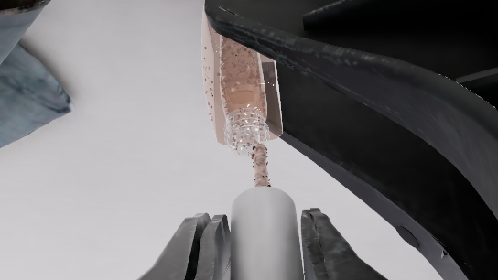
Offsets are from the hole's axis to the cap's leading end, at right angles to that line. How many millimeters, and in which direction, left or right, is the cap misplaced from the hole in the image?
3.0 mm, right
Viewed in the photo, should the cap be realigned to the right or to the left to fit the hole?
Left
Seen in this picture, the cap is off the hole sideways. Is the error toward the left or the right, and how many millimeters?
Toward the right, 3.0 mm
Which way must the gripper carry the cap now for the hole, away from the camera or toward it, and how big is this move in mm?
Away from the camera, 2.6 mm.
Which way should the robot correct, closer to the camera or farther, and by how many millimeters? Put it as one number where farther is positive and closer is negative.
+2.6 mm
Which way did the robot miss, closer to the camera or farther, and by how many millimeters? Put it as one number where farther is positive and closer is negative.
-2.6 mm
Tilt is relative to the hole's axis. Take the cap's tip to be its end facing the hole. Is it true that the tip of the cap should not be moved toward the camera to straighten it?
No
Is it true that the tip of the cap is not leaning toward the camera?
Yes
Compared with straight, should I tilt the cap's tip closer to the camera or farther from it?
Closer to the camera.
